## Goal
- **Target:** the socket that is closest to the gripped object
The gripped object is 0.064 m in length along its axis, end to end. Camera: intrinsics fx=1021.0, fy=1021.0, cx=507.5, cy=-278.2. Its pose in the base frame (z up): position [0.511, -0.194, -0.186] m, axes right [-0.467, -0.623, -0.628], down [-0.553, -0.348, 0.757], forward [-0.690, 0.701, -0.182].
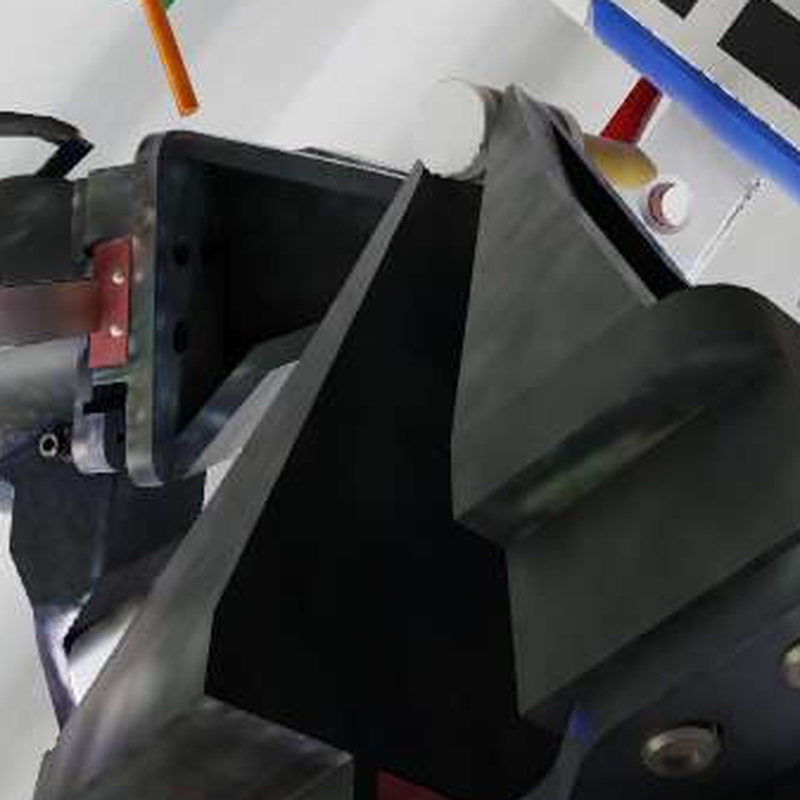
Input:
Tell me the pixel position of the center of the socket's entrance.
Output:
(666, 204)
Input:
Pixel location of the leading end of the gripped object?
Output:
(650, 172)
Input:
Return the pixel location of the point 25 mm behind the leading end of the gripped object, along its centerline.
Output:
(582, 156)
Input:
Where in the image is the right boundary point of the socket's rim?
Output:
(690, 204)
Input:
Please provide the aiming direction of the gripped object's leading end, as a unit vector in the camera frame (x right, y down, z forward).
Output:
[0.58, 0.42, 0.70]
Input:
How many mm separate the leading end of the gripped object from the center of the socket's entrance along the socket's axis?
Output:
Can't tell exactly from nearly end-on: about 15 to 39 mm. A side view would help.
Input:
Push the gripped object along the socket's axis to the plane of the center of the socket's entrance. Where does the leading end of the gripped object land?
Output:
(661, 178)
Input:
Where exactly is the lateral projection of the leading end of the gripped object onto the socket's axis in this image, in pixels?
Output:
(654, 200)
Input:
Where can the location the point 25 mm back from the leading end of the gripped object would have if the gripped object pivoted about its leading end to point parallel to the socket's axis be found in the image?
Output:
(631, 162)
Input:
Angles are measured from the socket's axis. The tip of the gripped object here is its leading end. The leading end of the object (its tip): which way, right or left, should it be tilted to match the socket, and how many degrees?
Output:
Left, 21°
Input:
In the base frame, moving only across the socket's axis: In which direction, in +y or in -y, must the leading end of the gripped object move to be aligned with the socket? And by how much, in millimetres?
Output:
3.6 mm -y
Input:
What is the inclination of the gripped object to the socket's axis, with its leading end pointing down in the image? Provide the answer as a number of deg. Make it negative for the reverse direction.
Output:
3
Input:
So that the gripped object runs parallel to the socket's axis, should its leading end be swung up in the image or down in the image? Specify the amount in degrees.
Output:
3° up
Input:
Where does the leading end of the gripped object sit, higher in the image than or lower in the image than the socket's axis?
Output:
Higher
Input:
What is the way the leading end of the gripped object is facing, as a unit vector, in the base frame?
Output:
[-0.98, -0.01, -0.17]
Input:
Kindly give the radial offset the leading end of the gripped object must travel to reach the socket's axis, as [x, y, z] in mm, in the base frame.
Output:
[-1.0, -3.6, 3.4]
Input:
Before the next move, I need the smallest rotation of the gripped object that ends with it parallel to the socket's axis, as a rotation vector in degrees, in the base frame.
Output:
[3, 11, -18]
